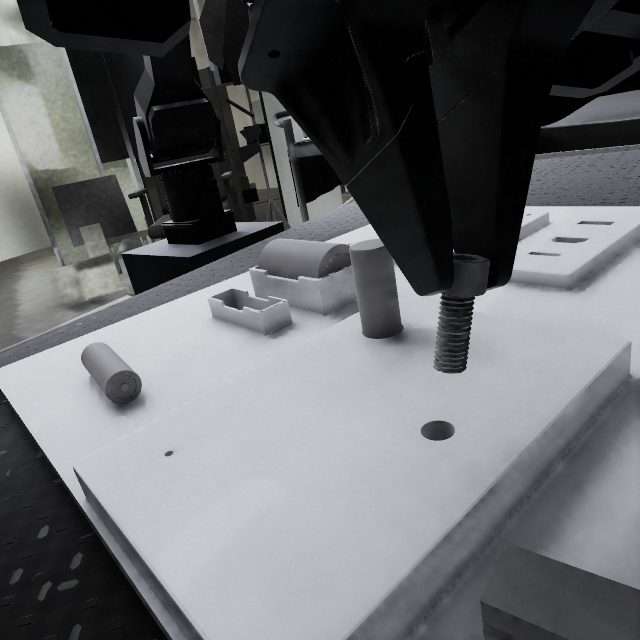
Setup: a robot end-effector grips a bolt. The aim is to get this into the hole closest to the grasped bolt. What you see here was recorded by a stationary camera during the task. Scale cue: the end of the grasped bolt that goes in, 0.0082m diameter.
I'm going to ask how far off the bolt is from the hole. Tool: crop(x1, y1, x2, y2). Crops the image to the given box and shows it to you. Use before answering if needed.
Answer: crop(300, 250, 550, 500)
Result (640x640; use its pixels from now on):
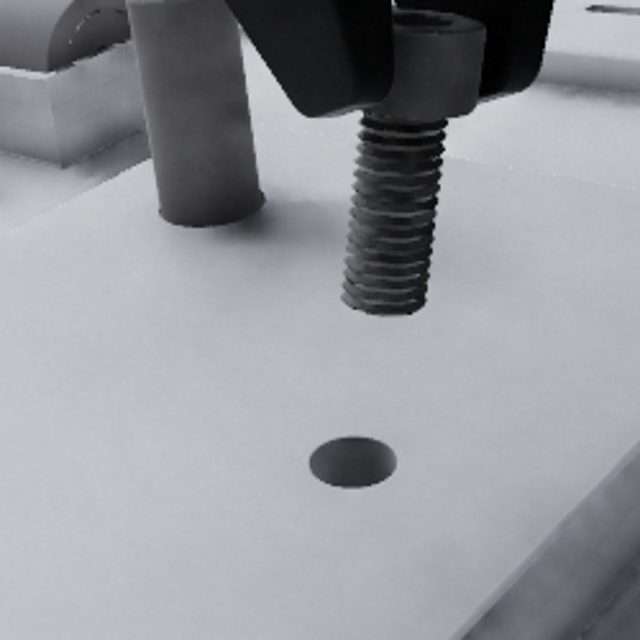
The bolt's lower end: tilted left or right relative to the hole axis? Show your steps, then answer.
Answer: Lower end at (382, 302)
20 mm back along its center line: (404, 106)
If it were straight, that would be at (365, 114)
The difference has a component of 41.0 px right
At about 11.0 px/mm, that's 41.0 / 11.0 = 3.7 mm
Its back end leans asin(3.7 / 20) = 11° that way, so its lower end points left
So: left
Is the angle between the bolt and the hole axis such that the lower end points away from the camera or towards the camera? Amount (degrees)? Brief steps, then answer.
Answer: If it were straight, the bolt would be seen about 61° from end-on
It's seen about 69° from end-on
Its back end leans 69 - 61 = 8° away from the camera, so its lower end points towards the camera
So: towards, 8°
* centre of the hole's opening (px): (353, 460)
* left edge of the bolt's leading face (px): (339, 298)
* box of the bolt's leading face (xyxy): [340, 286, 425, 318]
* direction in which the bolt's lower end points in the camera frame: [-0.03, 0.96, 0.29]
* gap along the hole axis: 19.3 mm
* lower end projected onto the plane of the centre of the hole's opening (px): (398, 464)
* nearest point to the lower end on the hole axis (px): (335, 301)
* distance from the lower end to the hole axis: 4.7 mm
